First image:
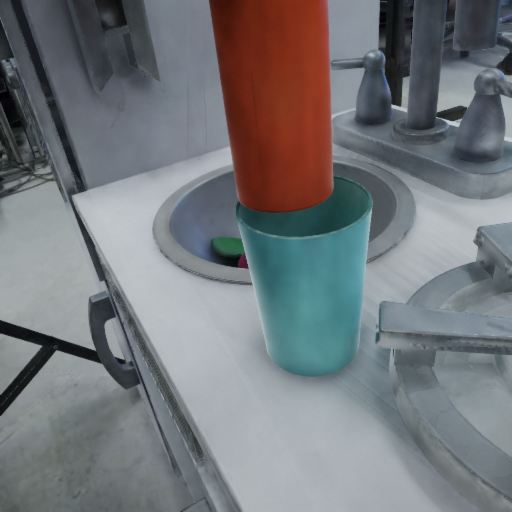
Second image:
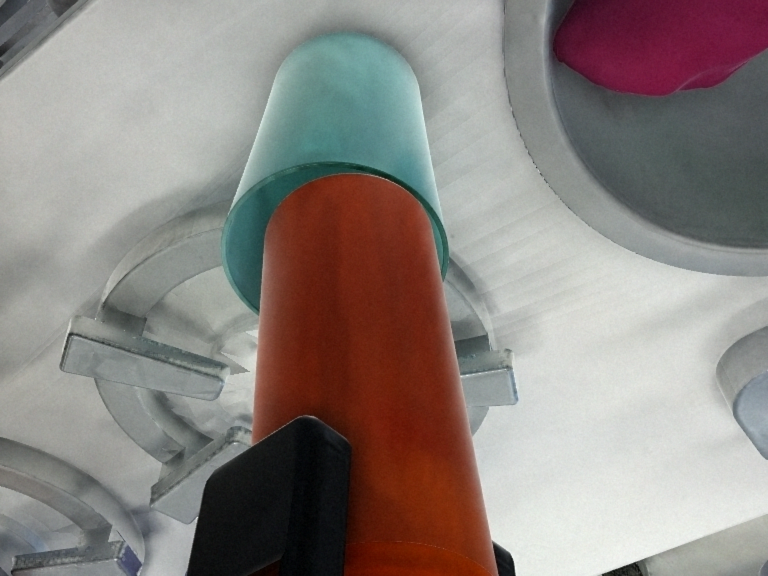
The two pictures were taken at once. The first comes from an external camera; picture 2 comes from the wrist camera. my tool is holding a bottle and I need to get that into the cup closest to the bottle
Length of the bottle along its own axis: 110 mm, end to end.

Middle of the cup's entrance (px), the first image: (302, 202)
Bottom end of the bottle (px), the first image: (285, 194)
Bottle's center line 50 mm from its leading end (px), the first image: (271, 39)
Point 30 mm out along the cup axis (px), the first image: (296, 116)
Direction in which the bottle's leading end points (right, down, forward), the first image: [0.11, 0.86, 0.49]
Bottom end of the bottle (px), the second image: (349, 241)
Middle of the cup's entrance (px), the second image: (334, 259)
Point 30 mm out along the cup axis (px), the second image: (327, 363)
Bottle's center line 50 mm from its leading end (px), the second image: (360, 431)
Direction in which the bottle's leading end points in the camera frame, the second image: [-0.07, -0.64, 0.76]
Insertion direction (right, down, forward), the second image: [0.01, -0.65, 0.76]
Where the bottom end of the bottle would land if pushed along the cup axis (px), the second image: (349, 235)
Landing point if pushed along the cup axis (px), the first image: (285, 198)
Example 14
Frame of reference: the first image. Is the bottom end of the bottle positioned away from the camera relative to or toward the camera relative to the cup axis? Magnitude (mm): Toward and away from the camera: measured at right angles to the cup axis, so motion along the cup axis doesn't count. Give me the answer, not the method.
Away, 3.8 mm
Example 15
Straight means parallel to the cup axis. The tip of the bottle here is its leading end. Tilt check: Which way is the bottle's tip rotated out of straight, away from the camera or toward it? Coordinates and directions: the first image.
The tip is rotated 4.1° toward the camera.
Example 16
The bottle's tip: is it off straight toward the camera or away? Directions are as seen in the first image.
Toward, by 4.1°.
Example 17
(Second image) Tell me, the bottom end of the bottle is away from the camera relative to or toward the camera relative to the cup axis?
Toward
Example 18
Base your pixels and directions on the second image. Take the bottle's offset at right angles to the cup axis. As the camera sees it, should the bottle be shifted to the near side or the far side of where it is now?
the far side
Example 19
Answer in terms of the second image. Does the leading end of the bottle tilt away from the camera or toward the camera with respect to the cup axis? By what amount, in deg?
Away, 0.7°
